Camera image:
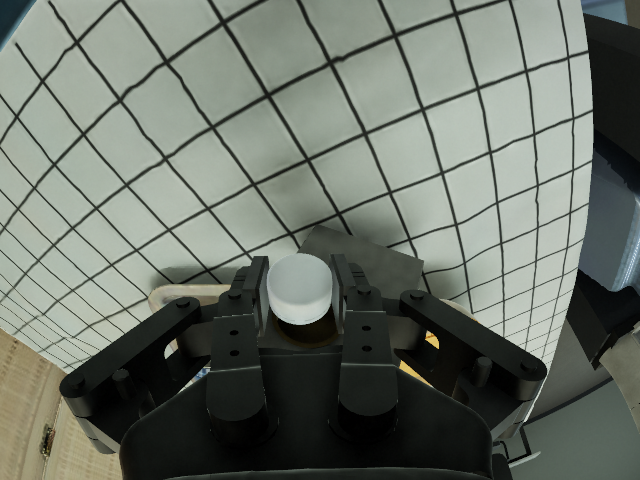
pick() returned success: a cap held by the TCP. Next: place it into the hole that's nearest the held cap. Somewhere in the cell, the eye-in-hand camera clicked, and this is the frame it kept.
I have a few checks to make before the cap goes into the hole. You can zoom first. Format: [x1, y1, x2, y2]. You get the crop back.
[230, 210, 400, 380]
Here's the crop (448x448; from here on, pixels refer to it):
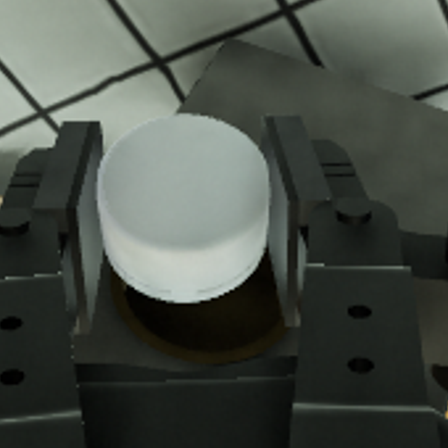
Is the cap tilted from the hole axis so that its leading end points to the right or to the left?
right
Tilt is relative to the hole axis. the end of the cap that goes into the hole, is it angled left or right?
right
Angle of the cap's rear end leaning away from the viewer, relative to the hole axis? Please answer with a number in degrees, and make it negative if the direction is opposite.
-7
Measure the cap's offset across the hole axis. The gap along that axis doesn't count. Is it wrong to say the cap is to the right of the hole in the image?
Yes
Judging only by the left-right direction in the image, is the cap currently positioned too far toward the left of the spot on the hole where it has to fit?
Yes
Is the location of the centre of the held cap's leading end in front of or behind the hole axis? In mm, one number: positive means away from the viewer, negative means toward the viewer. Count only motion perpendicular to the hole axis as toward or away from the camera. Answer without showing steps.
1.3
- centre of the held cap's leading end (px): (184, 230)
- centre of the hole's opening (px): (206, 281)
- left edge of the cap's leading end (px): (104, 222)
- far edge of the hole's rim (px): (214, 218)
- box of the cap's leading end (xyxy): [102, 166, 266, 302]
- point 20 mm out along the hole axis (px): (216, 216)
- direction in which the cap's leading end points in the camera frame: [-0.03, 0.69, 0.73]
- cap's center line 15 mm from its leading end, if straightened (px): (191, 176)
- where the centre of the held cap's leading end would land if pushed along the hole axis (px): (180, 271)
